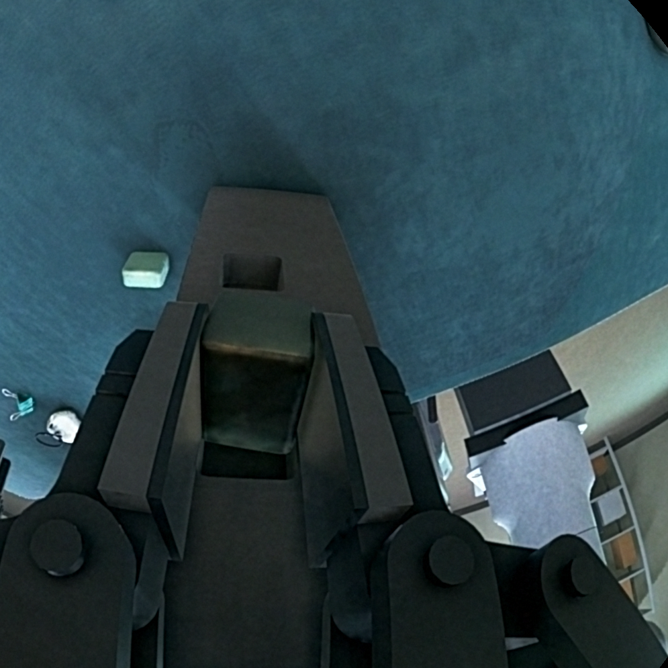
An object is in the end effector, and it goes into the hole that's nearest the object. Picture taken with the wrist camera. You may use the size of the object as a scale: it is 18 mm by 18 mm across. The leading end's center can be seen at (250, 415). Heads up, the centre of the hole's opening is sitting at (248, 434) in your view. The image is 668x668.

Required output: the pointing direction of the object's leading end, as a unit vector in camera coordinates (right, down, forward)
[-0.08, 0.80, 0.59]

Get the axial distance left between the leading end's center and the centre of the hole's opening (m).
0.0077 m

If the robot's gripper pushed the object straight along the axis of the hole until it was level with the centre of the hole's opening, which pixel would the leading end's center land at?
(247, 434)

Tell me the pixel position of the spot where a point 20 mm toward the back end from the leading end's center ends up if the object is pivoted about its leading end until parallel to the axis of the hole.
(259, 348)

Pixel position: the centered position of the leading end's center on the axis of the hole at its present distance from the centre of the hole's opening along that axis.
(250, 416)

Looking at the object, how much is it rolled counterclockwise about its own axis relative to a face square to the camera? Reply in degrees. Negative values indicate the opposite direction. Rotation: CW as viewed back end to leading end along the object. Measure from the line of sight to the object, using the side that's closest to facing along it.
-4

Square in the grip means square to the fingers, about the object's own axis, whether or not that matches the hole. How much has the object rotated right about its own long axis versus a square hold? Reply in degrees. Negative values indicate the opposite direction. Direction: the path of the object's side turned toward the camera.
-7

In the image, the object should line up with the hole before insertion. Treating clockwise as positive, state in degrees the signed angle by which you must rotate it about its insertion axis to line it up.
-8°

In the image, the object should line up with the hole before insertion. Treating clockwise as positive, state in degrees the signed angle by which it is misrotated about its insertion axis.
+8°

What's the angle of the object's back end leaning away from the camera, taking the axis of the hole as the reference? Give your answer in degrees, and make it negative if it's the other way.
11

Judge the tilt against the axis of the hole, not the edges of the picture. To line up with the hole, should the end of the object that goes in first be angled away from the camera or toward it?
away
